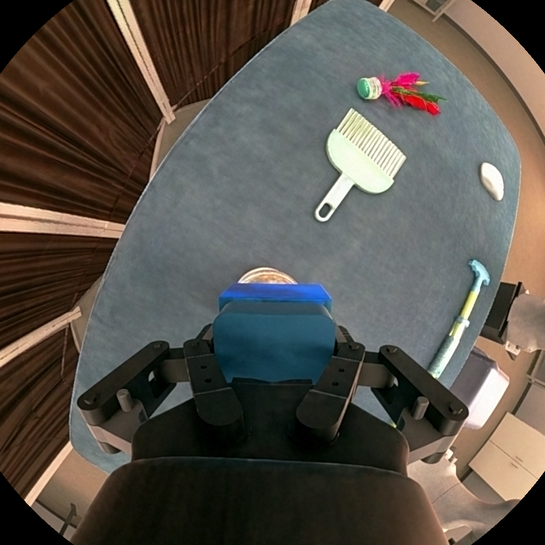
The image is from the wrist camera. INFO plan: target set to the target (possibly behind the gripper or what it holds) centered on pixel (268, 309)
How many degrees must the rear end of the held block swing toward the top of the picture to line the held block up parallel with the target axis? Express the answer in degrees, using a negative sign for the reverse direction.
4
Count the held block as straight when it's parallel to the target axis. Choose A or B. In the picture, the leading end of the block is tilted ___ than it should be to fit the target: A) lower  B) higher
B
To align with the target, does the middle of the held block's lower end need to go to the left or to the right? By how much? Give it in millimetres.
1 mm right
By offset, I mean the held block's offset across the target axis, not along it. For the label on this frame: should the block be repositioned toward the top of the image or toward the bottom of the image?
Bottom
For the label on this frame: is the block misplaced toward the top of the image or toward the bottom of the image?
Top
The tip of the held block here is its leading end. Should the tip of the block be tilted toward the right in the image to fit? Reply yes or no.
no
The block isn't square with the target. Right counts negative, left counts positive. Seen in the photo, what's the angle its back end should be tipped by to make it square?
-8°
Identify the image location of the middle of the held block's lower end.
(275, 325)
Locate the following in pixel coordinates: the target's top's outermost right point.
(306, 308)
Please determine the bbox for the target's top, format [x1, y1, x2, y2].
[229, 270, 306, 345]
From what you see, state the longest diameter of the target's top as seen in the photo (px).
78
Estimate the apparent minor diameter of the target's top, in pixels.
74
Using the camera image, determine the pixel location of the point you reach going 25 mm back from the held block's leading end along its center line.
(275, 340)
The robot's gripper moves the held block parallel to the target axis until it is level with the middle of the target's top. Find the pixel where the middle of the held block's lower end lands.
(267, 302)
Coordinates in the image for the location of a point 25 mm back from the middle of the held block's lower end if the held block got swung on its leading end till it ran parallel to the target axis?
(280, 338)
